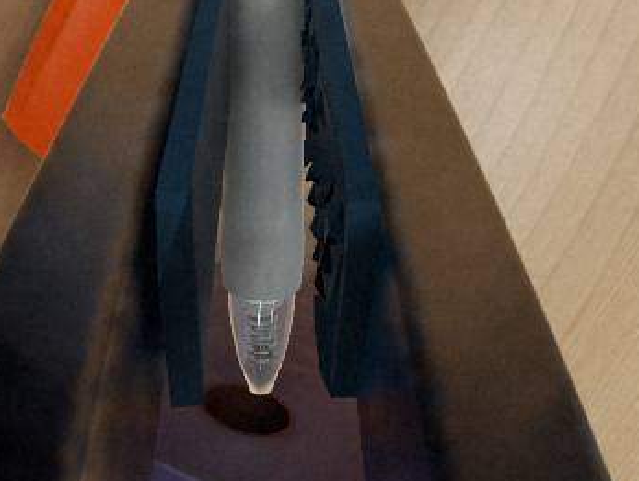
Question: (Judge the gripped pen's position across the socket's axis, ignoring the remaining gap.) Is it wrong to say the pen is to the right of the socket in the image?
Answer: No

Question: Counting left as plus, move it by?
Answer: 1 mm

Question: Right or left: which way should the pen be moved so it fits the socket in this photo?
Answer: left

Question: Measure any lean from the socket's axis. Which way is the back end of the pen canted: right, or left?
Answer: It's canted left.

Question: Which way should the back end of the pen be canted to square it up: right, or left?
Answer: It should be canted right.

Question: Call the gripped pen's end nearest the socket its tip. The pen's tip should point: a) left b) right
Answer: a

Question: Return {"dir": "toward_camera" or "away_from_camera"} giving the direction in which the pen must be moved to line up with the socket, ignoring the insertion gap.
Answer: {"dir": "toward_camera"}

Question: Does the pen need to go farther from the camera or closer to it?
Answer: Closer to the camera, by 4 mm.

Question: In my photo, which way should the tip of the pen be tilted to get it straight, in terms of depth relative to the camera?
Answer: Toward the camera

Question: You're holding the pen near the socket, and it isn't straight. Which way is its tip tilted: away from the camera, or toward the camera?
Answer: away

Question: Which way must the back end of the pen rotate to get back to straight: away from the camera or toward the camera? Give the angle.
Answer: Away from the camera, 8°
